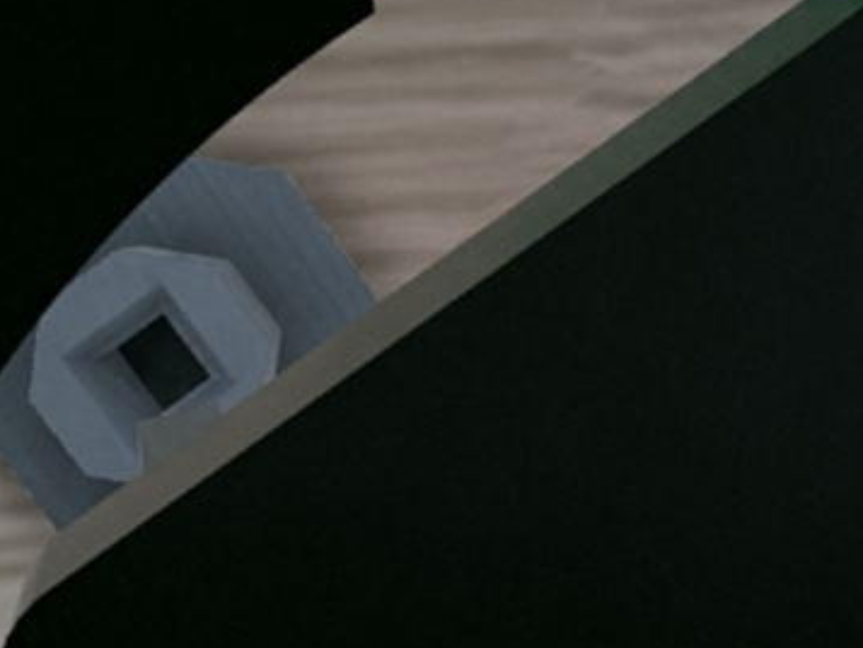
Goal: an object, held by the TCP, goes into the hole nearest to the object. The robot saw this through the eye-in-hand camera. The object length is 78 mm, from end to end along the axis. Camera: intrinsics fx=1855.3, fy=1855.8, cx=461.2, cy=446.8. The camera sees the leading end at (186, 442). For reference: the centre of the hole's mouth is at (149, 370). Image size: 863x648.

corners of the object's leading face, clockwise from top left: (138, 416), (216, 397), (234, 468), (158, 487)
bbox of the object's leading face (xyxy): [138, 397, 234, 487]
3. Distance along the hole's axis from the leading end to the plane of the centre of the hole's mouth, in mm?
Unclear when looking along the axis: about 19 to 39 mm. A look from the side would help.
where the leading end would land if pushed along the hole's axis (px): (213, 412)
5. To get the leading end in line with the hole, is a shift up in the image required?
yes
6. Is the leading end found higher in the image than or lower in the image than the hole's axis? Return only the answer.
lower
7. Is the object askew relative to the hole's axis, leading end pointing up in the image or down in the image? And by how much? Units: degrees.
Can't tell exactly from this view: probably between 45° up and 5° down. A closer look or another angle would help.
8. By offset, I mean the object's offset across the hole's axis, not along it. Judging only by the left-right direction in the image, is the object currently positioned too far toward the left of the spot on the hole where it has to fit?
No
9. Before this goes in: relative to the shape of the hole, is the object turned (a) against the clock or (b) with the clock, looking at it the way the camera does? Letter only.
b
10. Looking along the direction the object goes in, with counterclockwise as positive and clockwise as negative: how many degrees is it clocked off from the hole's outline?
-23°
